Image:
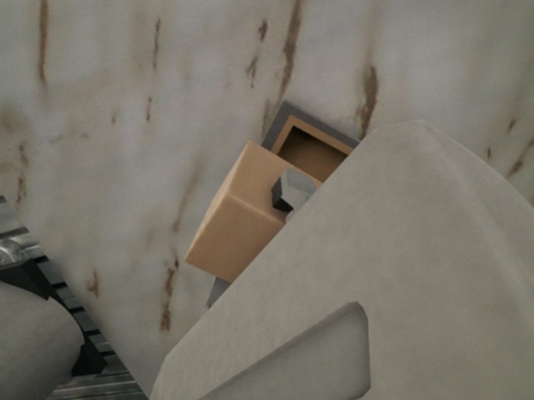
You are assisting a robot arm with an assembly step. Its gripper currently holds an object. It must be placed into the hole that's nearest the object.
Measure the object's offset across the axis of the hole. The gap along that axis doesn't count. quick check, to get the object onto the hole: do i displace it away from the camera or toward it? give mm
toward the camera, 4.0 mm
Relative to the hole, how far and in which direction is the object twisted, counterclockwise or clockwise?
It's twisted 5.3° clockwise.
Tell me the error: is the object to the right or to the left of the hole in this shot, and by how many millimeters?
To the left, 30.0 millimeters
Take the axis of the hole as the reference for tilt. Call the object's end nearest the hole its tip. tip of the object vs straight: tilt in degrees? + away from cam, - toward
-14.6°
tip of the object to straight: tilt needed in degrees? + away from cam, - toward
+14.6°
